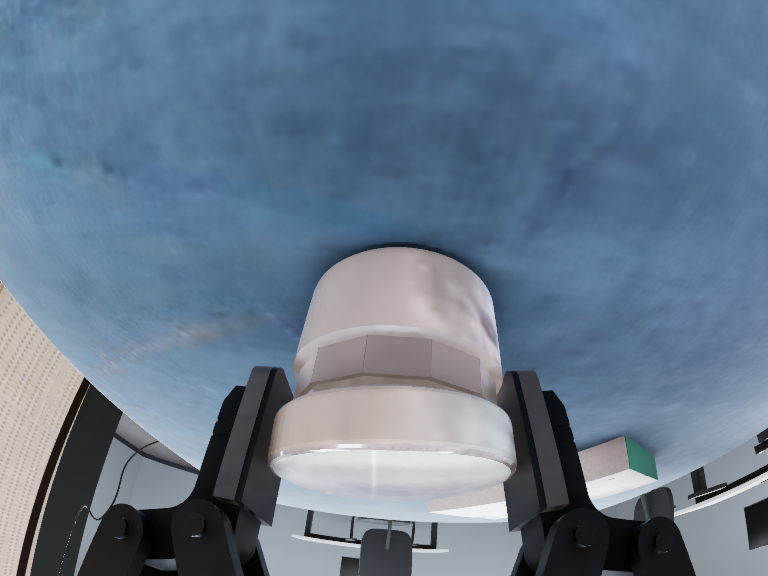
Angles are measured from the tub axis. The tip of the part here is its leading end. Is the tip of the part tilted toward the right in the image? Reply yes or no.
no
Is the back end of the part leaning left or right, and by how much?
Right, 3°
